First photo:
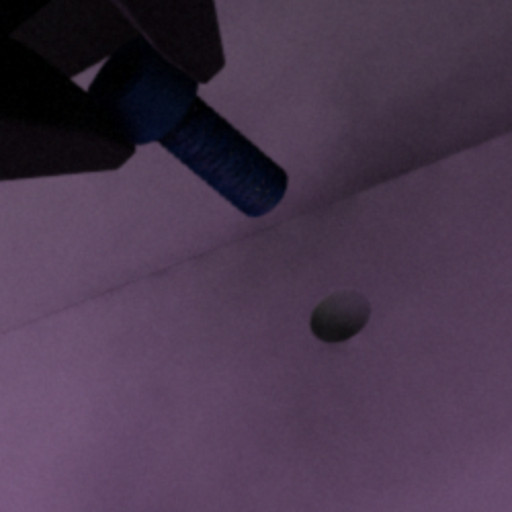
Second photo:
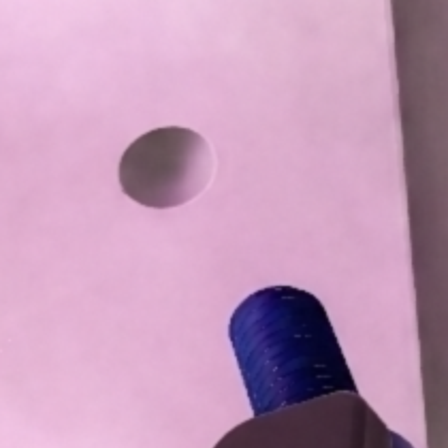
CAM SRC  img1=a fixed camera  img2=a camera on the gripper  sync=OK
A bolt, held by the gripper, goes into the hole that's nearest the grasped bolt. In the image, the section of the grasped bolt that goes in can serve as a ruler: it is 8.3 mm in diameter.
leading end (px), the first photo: [264, 192]
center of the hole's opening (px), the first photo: [339, 314]
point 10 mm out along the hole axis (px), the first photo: [301, 272]
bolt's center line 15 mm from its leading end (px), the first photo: [189, 130]
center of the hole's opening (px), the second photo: [168, 169]
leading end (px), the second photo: [277, 323]
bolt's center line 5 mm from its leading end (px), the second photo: [290, 358]
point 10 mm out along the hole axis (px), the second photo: [190, 234]
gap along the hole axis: 21.8 mm
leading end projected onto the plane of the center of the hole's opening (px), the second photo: [218, 171]
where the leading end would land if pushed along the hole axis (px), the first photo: [348, 285]
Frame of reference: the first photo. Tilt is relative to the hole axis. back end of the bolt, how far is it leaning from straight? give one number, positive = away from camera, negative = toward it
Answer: +2°
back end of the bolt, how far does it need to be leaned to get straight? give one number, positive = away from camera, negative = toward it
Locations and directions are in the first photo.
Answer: -2°
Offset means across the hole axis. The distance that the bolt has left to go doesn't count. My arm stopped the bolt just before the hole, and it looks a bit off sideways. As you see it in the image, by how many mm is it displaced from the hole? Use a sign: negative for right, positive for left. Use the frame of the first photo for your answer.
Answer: -3.7 mm
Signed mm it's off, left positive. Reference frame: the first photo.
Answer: -3.7 mm
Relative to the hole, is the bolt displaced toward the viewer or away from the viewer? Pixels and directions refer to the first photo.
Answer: Away from the viewer
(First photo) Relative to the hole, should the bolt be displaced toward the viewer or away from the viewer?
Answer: Toward the viewer
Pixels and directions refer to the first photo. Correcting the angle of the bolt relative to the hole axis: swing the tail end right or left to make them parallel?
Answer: right
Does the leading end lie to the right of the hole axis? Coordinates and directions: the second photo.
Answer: yes
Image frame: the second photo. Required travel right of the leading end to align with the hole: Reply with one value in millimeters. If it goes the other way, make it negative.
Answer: -4.4
